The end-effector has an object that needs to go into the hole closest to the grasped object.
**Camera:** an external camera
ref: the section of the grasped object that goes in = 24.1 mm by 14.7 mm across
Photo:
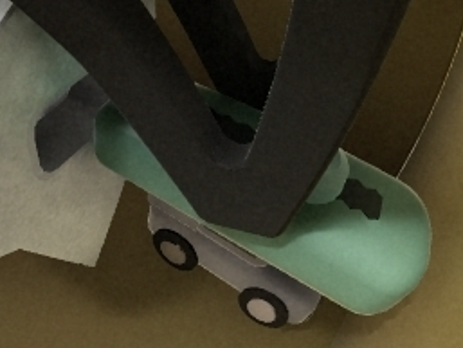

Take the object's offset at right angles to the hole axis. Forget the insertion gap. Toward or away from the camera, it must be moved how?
Toward the camera
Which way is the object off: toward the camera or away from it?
Away from the camera, 11.6 mm.
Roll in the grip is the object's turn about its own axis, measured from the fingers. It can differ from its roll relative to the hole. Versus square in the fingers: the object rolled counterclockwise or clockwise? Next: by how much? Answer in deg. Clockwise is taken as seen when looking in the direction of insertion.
Counterclockwise, 2 degrees
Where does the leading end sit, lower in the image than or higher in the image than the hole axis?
Higher
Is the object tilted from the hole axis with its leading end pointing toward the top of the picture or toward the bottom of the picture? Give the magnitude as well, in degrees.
Up, 3 degrees
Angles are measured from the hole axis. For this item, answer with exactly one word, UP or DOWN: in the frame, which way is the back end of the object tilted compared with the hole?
DOWN
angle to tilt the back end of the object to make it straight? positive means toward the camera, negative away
+2°
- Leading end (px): (118, 108)
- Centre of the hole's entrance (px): (82, 114)
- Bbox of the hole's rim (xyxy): [34, 60, 119, 171]
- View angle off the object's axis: 64 degrees
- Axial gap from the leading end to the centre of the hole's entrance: 0.6 mm
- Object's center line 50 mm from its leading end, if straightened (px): (342, 207)
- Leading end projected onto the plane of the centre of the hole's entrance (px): (115, 107)
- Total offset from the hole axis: 12.2 mm
